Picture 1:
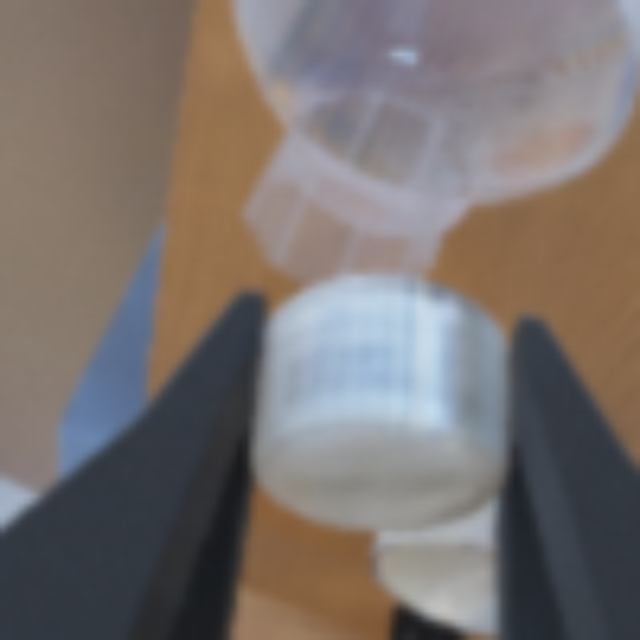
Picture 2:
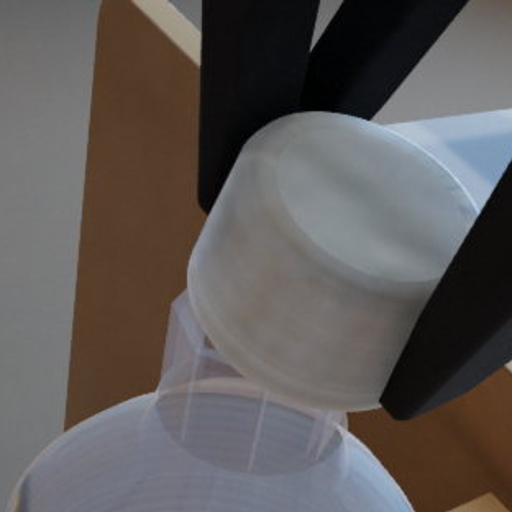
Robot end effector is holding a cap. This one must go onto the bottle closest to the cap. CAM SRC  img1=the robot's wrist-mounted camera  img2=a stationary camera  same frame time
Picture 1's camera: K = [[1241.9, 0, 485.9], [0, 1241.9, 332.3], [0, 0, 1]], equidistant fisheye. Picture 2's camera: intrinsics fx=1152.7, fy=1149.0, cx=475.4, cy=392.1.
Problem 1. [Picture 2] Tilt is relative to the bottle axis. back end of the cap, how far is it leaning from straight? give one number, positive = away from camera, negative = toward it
-9°

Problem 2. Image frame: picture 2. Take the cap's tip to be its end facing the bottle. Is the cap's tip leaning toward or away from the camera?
It's leaning away from the camera.

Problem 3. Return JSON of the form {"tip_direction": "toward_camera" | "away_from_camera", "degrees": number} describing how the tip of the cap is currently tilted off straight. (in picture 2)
{"tip_direction": "away_from_camera", "degrees": 9}

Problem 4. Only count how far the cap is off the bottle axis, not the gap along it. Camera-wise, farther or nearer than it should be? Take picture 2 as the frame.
Nearer

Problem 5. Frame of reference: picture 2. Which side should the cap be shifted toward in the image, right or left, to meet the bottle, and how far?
Left, 4 mm

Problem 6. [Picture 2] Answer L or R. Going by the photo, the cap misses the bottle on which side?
R

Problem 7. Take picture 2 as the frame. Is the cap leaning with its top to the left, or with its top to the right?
Top to the right

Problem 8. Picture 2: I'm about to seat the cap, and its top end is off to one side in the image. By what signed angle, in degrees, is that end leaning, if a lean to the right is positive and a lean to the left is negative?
12°

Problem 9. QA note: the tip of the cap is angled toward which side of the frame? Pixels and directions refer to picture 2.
Left
